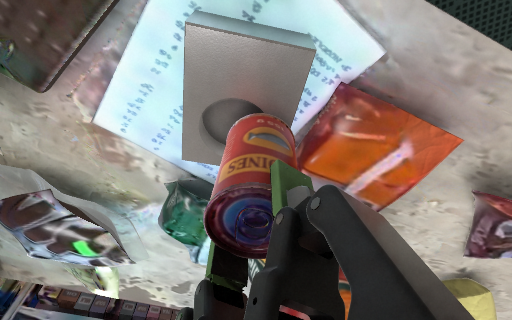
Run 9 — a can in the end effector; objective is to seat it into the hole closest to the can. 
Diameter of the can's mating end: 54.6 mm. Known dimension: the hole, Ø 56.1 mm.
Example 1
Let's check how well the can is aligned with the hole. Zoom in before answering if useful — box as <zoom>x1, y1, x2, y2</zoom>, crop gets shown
<zoom>150, 70, 390, 310</zoom>
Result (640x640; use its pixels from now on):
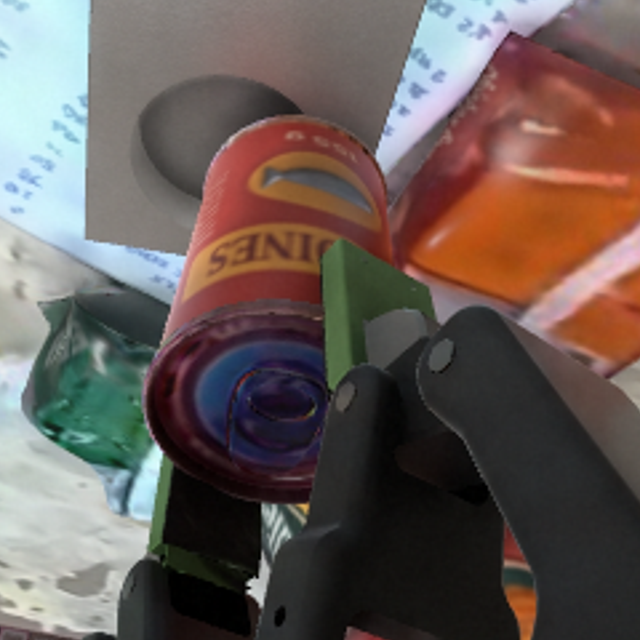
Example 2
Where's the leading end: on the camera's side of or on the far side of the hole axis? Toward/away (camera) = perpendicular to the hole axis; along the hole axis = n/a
far side
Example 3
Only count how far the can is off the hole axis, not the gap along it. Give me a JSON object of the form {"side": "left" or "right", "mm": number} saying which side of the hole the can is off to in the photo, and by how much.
{"side": "right", "mm": 21.3}
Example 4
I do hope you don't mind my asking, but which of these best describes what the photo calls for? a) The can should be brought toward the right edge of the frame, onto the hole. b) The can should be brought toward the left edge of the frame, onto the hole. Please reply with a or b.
b
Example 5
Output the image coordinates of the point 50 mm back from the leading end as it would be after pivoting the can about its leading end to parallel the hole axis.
(293, 323)
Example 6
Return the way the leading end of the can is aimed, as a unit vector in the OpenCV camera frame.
[0.06, -0.54, 0.84]
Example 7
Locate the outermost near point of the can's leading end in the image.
(305, 115)
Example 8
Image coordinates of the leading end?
(295, 200)
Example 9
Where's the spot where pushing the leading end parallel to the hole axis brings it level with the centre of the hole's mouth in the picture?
(295, 193)
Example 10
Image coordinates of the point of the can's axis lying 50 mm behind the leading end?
(285, 304)
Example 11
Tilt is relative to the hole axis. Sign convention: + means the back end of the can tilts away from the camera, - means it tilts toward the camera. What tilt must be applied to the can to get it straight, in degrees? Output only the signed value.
+7
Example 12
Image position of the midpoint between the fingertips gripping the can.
(289, 340)
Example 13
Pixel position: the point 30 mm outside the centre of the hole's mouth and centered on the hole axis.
(215, 227)
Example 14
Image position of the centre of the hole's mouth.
(225, 162)
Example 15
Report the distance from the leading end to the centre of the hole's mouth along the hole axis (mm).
3.5 mm
